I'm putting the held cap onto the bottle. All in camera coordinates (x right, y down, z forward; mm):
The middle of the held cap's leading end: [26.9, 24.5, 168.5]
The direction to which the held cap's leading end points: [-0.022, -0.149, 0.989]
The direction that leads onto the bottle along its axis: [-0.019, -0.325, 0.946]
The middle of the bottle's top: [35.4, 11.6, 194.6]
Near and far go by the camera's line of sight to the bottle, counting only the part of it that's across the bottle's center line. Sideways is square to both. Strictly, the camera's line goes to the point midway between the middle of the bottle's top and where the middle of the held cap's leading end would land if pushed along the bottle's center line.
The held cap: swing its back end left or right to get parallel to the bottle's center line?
left
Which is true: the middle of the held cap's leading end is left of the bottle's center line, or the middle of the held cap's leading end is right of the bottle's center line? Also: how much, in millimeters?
10 mm left
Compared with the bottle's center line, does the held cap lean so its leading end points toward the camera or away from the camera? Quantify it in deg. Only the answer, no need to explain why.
9 degrees away
